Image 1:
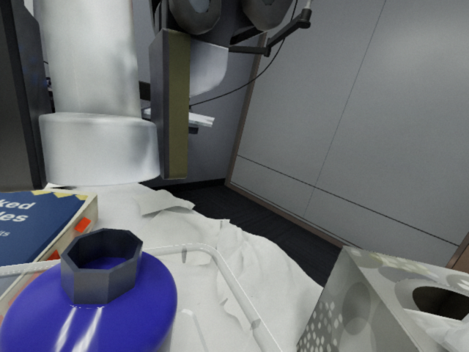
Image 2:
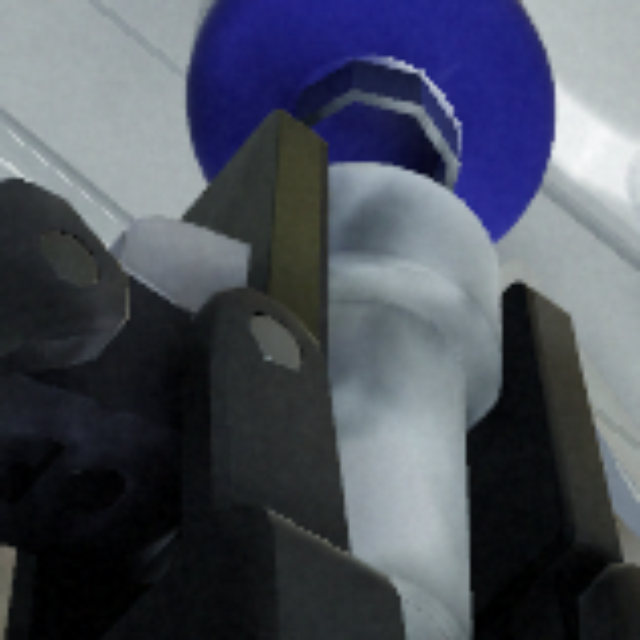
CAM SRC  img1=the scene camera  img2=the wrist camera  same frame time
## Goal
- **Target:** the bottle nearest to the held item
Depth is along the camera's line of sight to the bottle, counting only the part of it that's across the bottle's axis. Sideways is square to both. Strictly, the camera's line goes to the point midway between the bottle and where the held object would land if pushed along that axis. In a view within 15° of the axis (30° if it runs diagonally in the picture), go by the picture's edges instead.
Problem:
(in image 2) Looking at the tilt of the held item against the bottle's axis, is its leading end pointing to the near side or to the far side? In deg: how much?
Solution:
Near side, 12°
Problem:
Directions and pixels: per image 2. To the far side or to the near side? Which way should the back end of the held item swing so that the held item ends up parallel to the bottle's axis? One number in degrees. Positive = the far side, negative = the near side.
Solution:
-12
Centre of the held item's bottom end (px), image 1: (109, 174)
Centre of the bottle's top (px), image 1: (105, 247)
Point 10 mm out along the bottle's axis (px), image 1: (107, 221)
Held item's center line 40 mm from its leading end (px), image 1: (97, 16)
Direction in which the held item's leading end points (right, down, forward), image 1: [-0.05, 0.98, 0.21]
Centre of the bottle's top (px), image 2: (368, 176)
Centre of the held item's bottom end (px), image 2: (367, 270)
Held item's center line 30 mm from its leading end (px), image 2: (349, 483)
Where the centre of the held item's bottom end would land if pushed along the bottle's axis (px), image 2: (372, 175)
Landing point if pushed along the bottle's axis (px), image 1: (104, 248)
